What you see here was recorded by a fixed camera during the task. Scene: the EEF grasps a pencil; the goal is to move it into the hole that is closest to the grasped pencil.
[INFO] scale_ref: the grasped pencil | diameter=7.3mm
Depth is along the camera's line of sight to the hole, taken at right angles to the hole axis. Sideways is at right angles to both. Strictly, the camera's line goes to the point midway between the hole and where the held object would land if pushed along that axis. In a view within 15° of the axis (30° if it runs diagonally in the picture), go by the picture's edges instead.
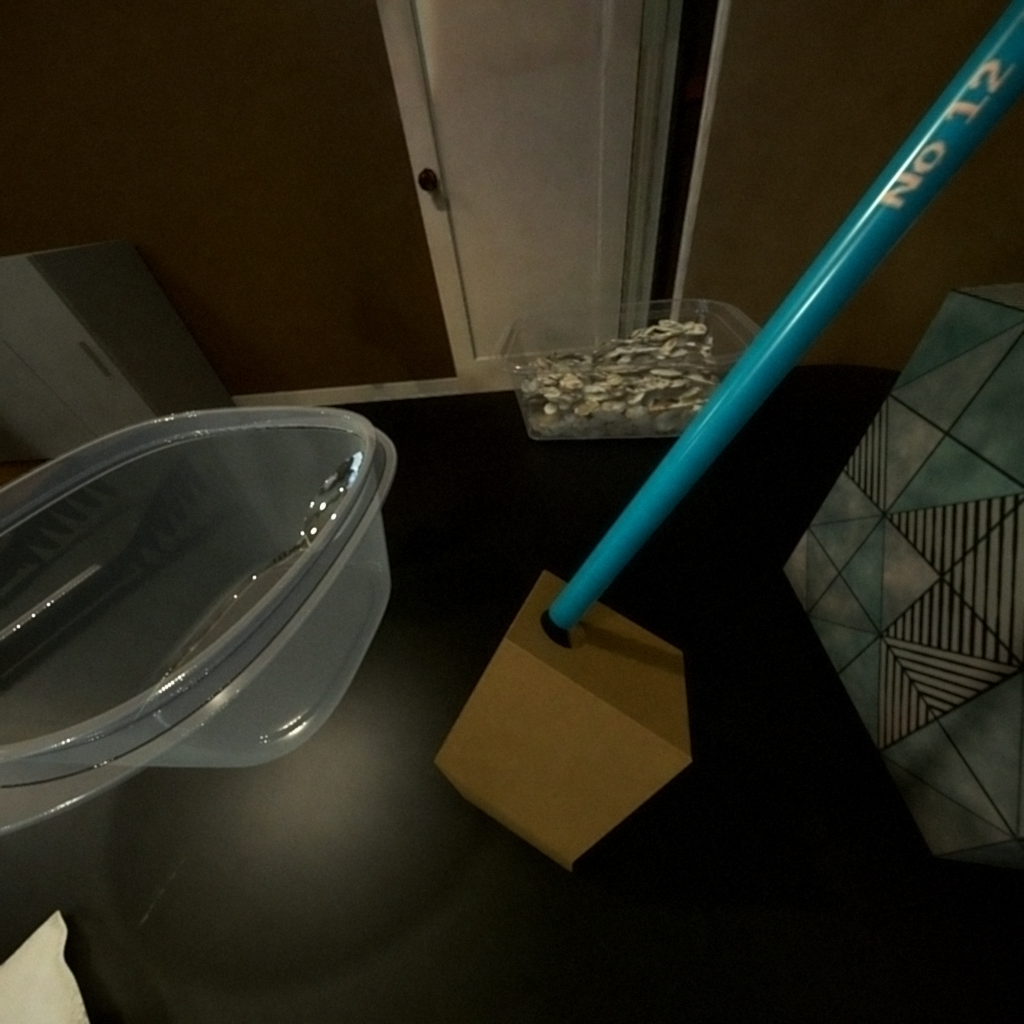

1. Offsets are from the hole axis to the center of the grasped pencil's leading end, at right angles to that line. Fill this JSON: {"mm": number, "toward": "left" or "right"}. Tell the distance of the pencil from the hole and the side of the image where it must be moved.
{"mm": 1.7, "toward": "right"}
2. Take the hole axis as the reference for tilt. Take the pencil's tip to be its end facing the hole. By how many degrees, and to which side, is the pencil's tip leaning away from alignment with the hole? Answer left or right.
4 degrees, left
